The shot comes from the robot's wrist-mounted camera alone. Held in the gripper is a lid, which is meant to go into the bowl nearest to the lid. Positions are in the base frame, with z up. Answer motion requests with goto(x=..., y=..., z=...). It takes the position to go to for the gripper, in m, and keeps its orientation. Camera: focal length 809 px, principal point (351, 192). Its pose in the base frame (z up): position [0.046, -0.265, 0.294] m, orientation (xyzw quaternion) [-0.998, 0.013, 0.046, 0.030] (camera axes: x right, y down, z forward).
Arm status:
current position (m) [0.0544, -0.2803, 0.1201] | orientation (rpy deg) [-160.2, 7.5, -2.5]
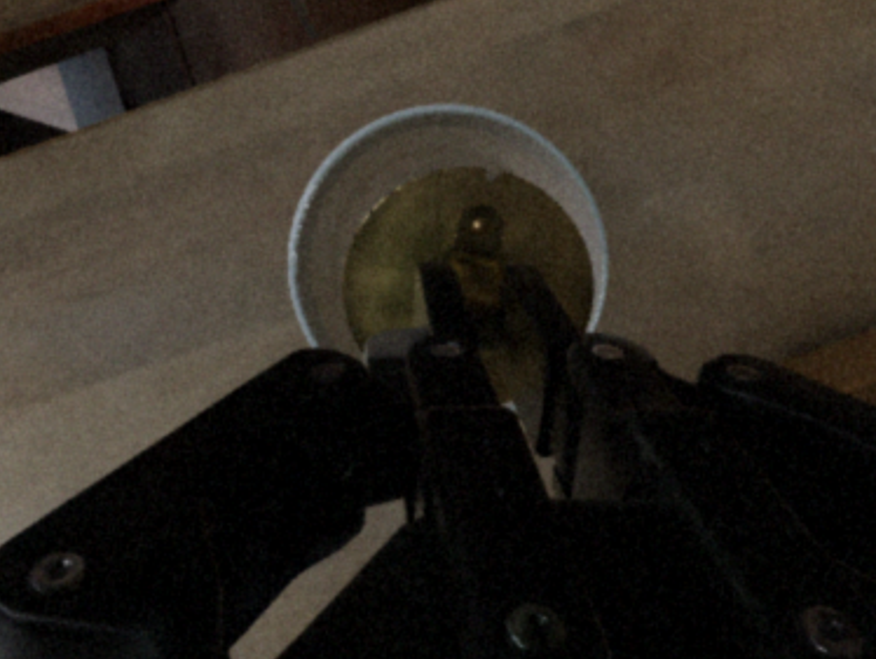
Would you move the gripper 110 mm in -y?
goto(x=0.0544, y=-0.3903, z=0.1201)

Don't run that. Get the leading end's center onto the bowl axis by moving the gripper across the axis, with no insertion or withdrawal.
goto(x=0.0506, y=-0.2751, z=0.1201)
